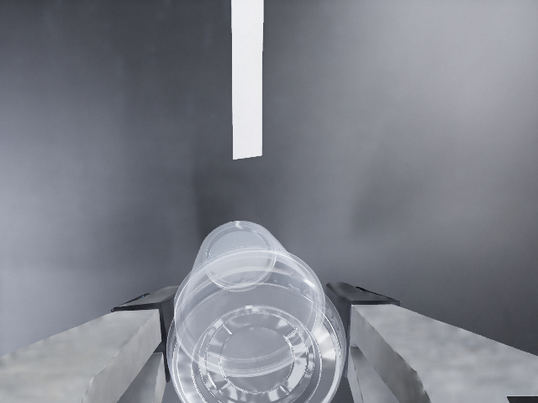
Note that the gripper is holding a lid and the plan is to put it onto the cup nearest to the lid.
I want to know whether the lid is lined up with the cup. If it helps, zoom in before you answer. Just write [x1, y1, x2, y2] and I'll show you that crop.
[100, 103, 400, 403]
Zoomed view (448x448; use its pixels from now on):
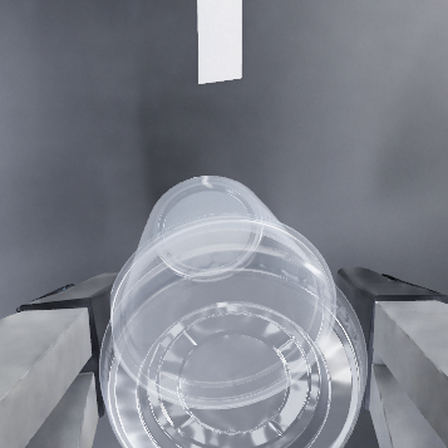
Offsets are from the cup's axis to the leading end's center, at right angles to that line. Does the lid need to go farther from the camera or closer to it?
Closer to the camera, by 2.5 mm.
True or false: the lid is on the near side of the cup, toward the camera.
False
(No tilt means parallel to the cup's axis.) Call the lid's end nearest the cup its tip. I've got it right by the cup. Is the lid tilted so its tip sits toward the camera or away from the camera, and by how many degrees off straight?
Tip away from the camera, 11.7°
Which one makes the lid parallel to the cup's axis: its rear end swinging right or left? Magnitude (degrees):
Right, 4.8 degrees
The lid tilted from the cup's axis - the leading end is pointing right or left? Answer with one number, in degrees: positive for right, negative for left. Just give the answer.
4.8
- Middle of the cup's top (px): (224, 319)
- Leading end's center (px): (234, 370)
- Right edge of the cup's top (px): (338, 296)
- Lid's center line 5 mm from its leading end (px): (234, 384)
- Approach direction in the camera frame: [-0.14, -0.39, 0.91]
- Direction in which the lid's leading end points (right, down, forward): [-0.03, -0.21, 0.98]
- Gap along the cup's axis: 11.8 mm
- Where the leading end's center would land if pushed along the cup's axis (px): (226, 330)
